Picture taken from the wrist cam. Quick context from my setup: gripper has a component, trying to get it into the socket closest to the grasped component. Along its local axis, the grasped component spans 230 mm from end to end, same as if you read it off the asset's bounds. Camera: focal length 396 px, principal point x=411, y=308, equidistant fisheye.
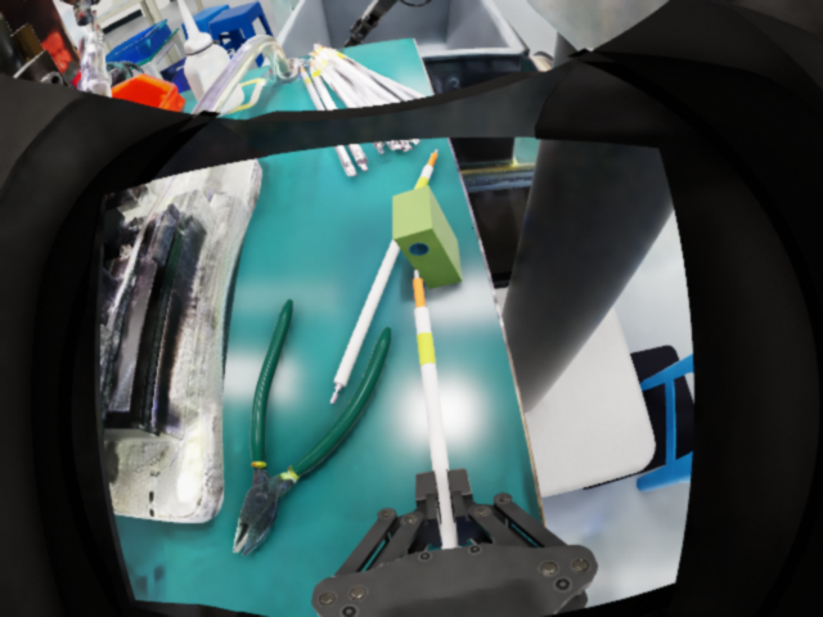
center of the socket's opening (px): x=418, y=249
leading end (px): x=416, y=271
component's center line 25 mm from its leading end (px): x=421, y=309
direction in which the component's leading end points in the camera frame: [-0.10, -0.87, 0.48]
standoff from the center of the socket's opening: 11.4 mm
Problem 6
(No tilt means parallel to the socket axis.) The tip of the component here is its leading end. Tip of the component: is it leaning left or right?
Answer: Left.
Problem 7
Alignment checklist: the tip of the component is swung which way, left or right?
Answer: left
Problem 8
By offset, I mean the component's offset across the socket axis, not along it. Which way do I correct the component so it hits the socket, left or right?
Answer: right
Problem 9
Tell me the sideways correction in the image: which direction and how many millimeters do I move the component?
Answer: Right, 2.1 mm
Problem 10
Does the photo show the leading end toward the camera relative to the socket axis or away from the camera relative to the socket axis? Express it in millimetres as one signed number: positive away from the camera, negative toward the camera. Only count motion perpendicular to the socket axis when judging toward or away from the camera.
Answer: 5.1
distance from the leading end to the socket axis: 5.5 mm
